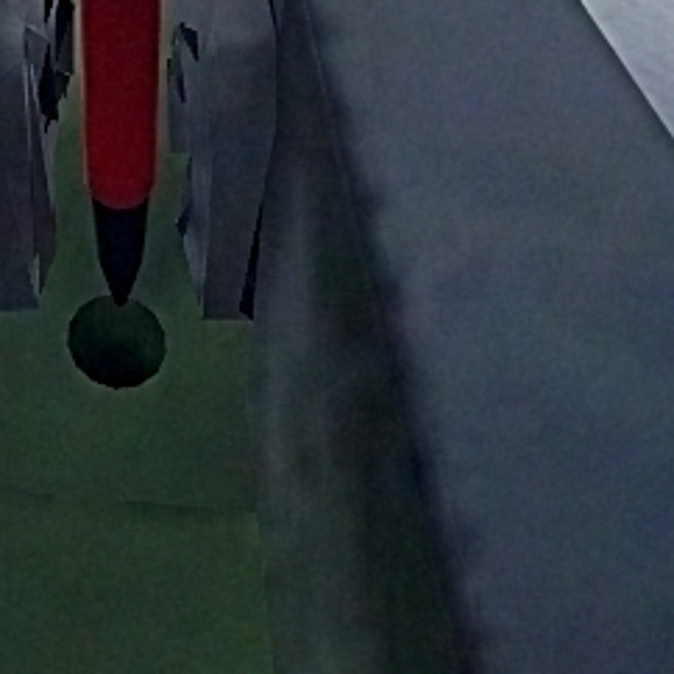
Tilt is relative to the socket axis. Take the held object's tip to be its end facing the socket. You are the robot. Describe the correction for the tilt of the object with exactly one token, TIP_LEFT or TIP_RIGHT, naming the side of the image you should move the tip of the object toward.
TIP_LEFT
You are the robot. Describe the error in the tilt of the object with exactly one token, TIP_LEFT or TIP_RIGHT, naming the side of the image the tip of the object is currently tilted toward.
TIP_RIGHT
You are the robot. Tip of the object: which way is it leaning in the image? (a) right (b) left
a
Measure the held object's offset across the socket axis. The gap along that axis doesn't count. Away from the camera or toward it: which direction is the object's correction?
Toward the camera.
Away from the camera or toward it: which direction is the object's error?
Away from the camera.
